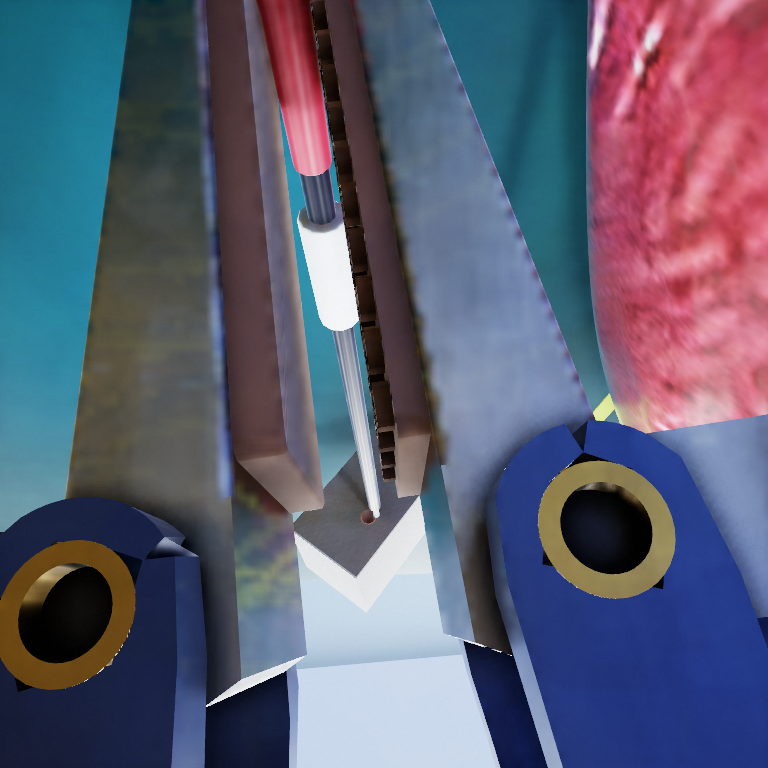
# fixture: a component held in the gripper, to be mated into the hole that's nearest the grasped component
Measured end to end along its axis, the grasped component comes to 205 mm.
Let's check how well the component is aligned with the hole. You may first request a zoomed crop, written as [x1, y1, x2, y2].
[340, 480, 440, 580]
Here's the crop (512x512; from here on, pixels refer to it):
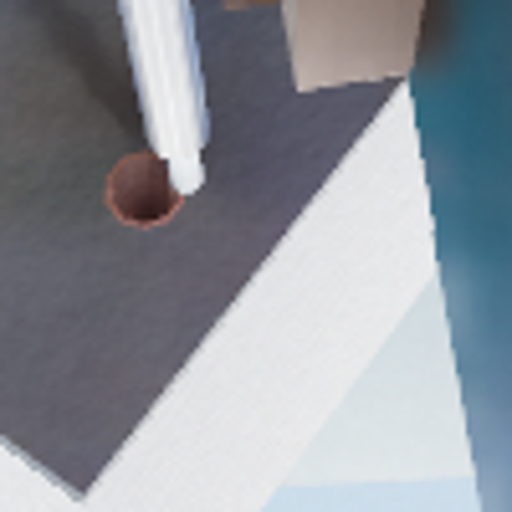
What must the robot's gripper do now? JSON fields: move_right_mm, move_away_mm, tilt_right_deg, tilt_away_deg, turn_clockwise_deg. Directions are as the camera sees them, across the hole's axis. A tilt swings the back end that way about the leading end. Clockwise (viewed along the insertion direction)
{"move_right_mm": -3.0, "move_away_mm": 0.2, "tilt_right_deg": 0, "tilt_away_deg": 8, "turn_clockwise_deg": 0}
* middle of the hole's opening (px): (145, 189)
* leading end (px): (186, 177)
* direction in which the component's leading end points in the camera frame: [0.04, 0.50, 0.87]
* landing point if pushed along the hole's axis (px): (187, 183)
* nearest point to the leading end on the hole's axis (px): (143, 182)
